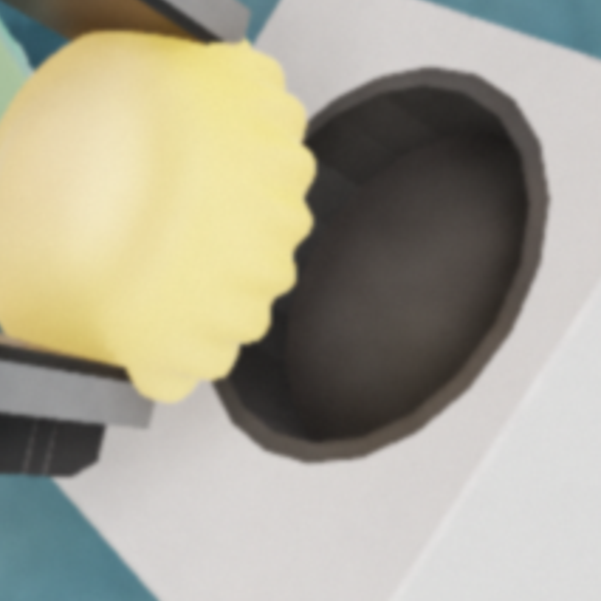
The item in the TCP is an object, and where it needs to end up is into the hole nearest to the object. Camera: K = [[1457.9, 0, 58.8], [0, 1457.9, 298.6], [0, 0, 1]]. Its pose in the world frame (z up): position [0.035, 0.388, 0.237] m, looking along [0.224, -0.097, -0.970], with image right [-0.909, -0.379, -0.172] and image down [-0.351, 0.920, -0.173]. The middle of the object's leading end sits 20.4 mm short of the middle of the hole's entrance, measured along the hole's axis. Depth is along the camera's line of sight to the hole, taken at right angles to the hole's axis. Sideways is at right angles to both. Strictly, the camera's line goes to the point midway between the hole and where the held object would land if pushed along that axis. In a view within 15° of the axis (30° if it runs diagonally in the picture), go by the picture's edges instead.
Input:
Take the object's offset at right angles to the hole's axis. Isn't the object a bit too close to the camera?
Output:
No
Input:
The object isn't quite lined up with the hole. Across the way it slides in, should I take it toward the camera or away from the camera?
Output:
toward
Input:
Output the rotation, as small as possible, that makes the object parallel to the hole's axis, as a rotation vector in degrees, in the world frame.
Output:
[7, 6, -6]
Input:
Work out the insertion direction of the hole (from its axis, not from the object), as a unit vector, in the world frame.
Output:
[-0.68, 0.00, -0.73]
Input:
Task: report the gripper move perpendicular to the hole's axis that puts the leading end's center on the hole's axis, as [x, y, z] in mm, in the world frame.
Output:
[-7.4, -4.9, 7.0]
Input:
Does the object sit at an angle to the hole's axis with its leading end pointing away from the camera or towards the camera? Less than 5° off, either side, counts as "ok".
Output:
away
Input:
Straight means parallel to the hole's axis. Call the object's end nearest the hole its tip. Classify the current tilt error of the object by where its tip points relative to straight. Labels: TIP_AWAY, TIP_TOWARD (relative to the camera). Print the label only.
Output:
TIP_AWAY
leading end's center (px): (178, 222)
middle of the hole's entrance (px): (359, 259)
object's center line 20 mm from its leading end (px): (57, 182)
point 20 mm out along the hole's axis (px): (250, 194)
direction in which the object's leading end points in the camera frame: [0.74, 0.20, 0.64]
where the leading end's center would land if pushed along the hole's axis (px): (289, 285)
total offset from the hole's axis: 11.3 mm
